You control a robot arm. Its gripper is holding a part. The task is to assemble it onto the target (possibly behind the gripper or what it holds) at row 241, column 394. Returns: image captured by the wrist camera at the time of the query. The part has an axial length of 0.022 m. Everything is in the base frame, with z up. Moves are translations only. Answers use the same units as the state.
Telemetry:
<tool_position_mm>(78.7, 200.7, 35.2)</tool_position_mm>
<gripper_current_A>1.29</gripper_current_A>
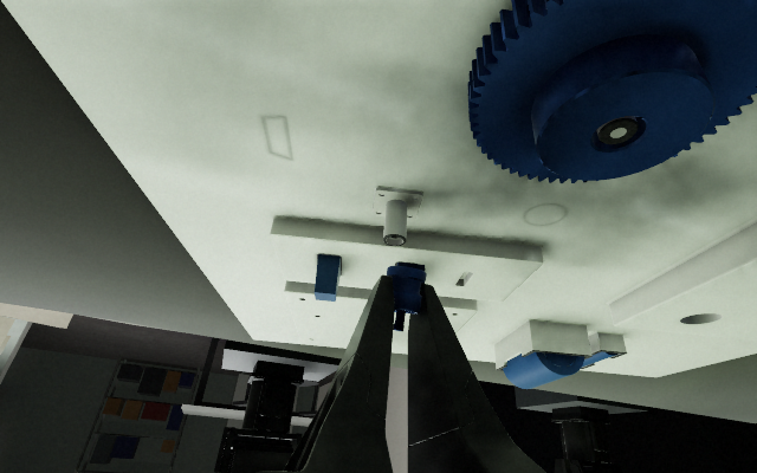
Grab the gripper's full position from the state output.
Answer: (78.7, 200.7, 35.2)
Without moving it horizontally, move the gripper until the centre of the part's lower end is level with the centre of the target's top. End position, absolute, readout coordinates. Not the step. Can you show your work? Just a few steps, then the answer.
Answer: Now at (78.7, 200.7, 35.2)
Move by (0.0, 0.0, -6.9)
x: 78.7 + 0.0 = 78.7
y: 200.7 + 0.0 = 200.7
z: 35.2 - 6.9 = 28.3
Answer: (78.7, 200.7, 28.3)
